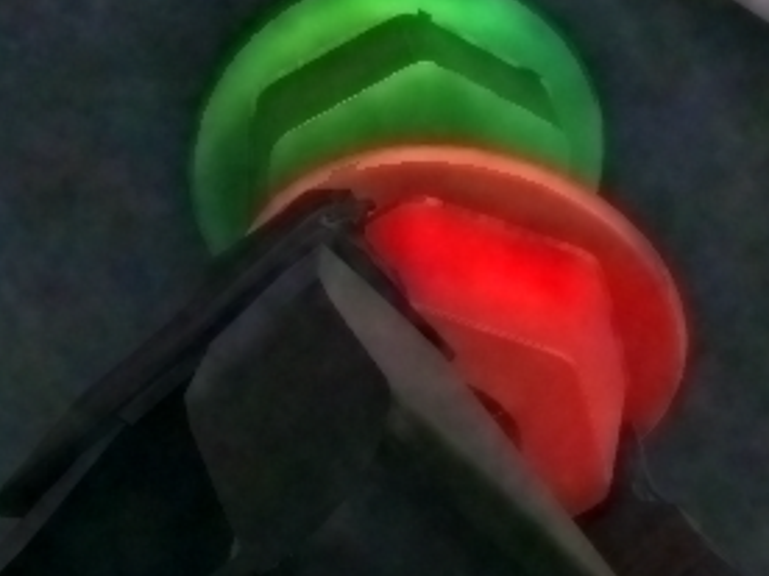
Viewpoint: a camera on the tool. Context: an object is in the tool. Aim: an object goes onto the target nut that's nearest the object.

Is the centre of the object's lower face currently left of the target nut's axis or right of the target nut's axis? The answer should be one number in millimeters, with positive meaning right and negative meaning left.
+1
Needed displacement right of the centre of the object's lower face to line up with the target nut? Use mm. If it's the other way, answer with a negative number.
-1
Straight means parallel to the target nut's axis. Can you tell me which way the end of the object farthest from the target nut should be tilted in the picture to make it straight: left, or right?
Right
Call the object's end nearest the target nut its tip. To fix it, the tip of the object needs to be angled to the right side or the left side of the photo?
It needs to be angled to the left side.
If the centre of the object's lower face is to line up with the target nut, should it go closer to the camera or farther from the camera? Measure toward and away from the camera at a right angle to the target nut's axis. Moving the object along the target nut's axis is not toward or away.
closer
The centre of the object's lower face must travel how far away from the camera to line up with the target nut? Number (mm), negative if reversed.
-3
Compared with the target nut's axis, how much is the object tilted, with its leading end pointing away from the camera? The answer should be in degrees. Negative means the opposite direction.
-11.1
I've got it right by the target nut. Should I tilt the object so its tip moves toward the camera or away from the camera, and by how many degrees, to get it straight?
Tip away from the camera, 11.1°
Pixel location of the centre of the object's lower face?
(458, 314)
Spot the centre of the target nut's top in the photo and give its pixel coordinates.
(418, 222)
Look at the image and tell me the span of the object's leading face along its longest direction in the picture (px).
459 px
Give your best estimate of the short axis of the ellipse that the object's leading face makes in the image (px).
330 px
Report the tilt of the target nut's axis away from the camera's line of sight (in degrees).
26.5°
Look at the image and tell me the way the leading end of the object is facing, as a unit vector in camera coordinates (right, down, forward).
[0.16, -0.60, 0.78]
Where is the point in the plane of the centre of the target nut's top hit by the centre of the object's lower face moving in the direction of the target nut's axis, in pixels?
(436, 253)
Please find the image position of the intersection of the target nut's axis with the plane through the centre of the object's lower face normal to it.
(439, 282)
